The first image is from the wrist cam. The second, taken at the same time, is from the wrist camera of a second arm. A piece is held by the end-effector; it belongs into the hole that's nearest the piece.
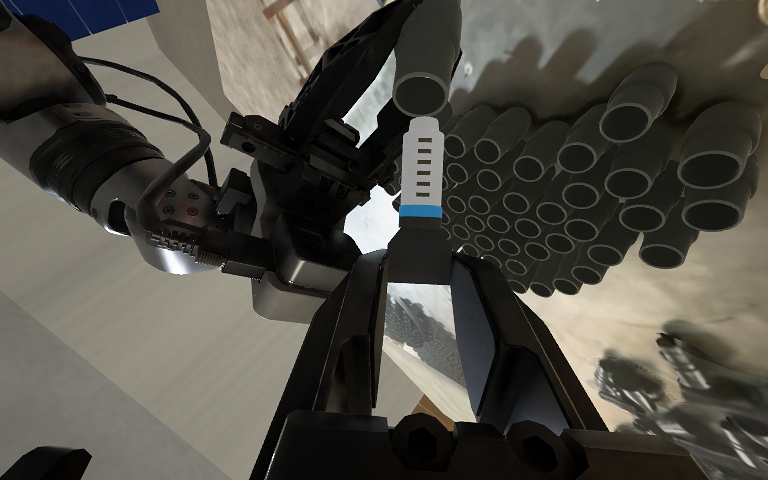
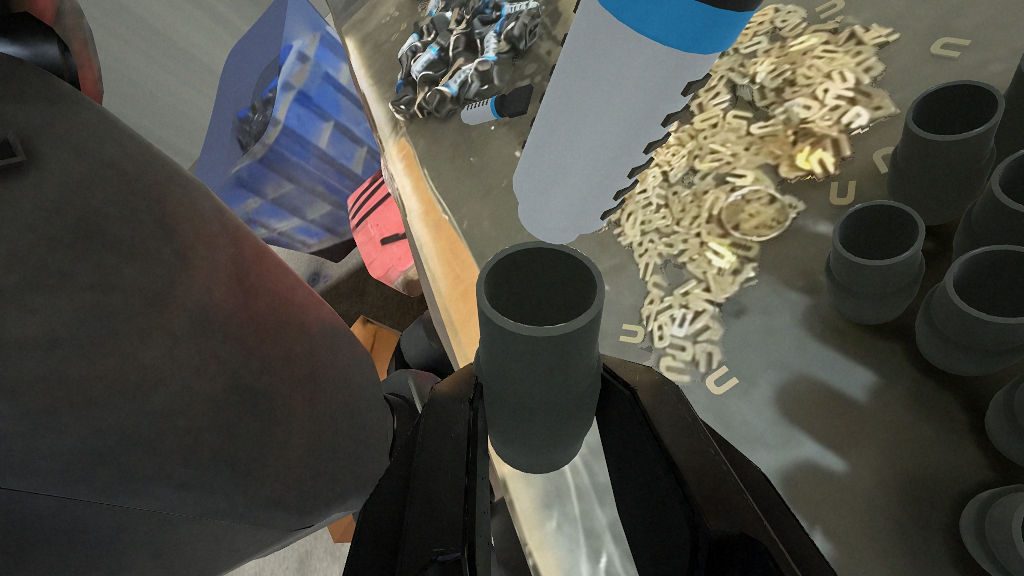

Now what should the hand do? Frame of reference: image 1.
Tilt the piece's tail end 5 degrees left and 20 degrees toward the camera, pivoting on its leading end. Shift the piece 2.7 mm left. Then guide it straight in.
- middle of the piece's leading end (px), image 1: (424, 122)
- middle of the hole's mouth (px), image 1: (419, 98)
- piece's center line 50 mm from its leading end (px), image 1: (418, 261)
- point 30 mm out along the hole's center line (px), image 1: (410, 168)
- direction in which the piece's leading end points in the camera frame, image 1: [0.04, -1.00, -0.05]
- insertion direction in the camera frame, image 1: [0.14, -0.95, 0.29]
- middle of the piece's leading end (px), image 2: (550, 217)
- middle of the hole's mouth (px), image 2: (540, 281)
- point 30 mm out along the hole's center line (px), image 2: (542, 94)
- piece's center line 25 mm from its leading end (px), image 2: (633, 58)
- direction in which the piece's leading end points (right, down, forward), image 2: [-0.28, 0.55, 0.79]
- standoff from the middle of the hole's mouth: 10.9 mm
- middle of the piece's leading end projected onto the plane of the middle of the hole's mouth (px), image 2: (548, 271)
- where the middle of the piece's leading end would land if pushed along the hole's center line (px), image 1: (427, 97)
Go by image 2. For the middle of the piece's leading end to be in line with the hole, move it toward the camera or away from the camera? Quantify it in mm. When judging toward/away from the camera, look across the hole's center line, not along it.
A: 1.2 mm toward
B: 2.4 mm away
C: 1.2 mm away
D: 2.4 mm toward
D
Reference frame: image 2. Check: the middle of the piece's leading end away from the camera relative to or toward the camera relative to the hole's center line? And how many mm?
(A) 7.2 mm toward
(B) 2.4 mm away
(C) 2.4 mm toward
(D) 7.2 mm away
B
